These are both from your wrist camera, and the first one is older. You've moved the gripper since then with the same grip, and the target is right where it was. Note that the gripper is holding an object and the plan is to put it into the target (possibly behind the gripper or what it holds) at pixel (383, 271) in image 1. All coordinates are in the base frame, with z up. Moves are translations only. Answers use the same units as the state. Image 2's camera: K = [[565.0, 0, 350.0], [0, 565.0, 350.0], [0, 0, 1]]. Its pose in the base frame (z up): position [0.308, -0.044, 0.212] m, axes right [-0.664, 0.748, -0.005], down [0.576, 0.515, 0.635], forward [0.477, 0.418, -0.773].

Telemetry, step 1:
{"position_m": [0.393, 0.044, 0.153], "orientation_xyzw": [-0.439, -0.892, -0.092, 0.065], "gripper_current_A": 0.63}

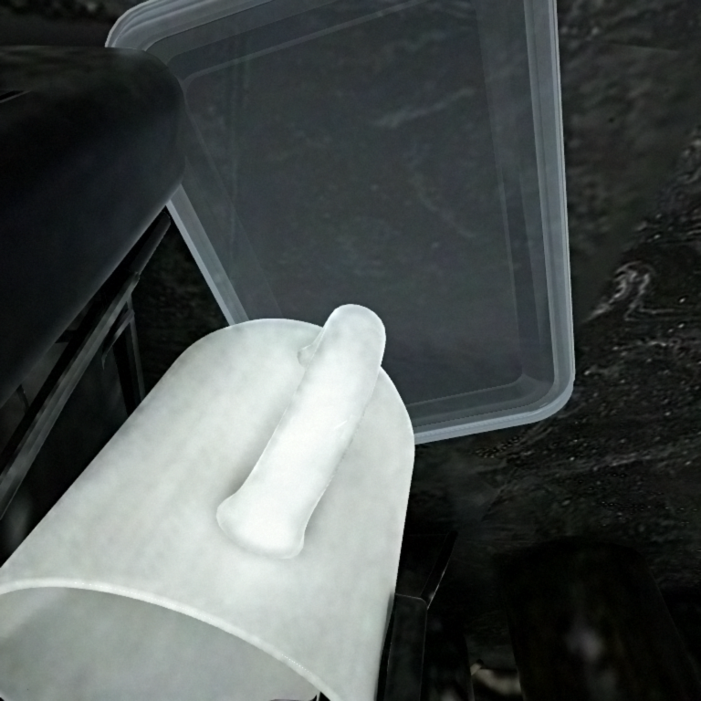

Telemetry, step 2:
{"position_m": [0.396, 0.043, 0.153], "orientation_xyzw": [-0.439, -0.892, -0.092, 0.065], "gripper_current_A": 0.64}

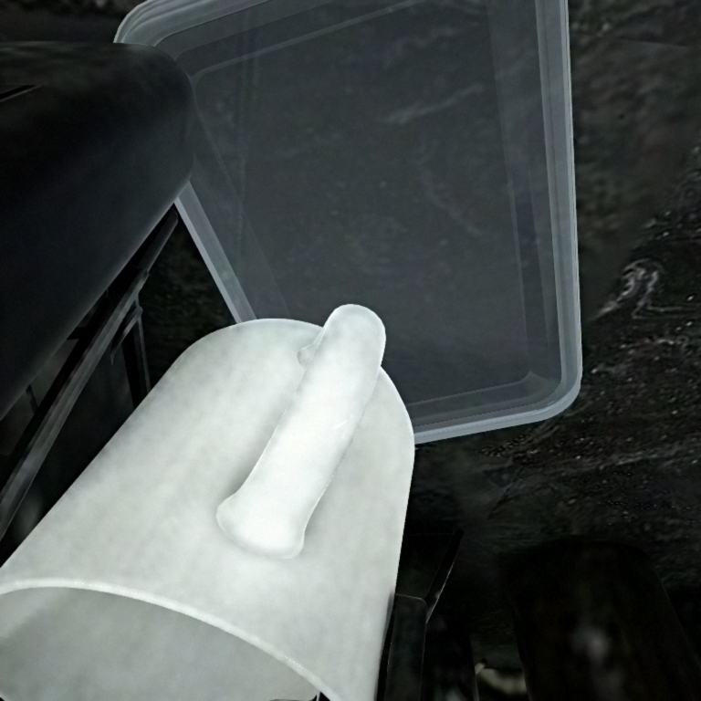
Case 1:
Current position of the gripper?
[0.396, 0.043, 0.153]
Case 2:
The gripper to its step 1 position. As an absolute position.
[0.393, 0.044, 0.153]
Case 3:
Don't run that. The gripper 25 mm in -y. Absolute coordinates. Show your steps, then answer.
Now at [0.396, 0.043, 0.153]
Move by [0.000, -0.025, 0.000]
x: 0.396 + 0.000 = 0.396
y: 0.043 - 0.025 = 0.018
z: 0.153 + 0.000 = 0.153
Final answer: [0.396, 0.018, 0.153]
